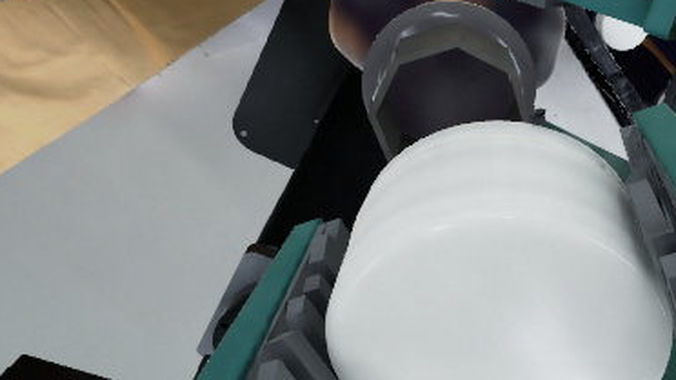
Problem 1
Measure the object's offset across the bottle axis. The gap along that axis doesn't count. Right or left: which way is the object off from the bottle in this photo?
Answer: It's off to the right.

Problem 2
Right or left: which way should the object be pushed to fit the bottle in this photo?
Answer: It should be pushed to the left.

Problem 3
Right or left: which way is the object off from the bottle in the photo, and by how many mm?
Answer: Right, 5.5 mm

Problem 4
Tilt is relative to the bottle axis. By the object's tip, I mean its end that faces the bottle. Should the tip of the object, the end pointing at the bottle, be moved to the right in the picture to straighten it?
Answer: No

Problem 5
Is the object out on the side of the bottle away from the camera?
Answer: Yes

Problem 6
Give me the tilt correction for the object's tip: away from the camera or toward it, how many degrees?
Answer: Away from the camera, 2.6°

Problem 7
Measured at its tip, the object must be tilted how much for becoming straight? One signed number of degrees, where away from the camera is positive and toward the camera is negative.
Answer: +2.6°
